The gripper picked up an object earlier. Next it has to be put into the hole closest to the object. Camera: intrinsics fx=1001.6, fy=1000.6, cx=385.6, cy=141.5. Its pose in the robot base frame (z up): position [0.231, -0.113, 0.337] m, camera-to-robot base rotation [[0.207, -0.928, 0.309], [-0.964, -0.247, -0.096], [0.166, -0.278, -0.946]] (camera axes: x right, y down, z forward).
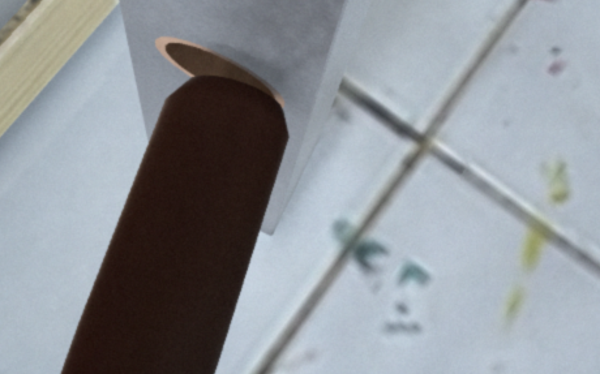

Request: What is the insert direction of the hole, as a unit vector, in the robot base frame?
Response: [0.98, -0.20, 0.00]

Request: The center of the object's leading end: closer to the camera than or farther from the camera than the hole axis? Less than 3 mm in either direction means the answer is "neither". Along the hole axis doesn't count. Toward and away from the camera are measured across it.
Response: Closer

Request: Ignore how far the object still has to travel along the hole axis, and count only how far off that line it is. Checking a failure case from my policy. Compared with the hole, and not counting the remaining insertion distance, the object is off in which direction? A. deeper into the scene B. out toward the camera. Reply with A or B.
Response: B

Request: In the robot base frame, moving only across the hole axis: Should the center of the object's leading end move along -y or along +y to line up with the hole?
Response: +y

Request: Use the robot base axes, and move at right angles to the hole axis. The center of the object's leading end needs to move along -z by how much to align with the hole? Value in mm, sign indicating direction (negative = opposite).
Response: 12.4

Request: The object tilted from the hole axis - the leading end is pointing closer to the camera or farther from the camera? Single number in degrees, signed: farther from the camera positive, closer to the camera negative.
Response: 11

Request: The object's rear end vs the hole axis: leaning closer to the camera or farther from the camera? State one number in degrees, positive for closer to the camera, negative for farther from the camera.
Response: 11

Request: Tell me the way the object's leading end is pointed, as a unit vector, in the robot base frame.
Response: [0.99, -0.05, -0.16]

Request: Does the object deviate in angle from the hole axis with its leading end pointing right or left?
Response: Left
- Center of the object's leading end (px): (234, 99)
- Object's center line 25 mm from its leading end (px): (195, 212)
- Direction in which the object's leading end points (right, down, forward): [0.22, -0.86, 0.46]
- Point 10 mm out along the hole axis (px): (198, 114)
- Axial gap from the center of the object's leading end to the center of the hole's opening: 7.5 mm
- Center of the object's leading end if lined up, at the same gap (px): (203, 104)
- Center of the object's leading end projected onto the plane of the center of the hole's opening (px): (251, 67)
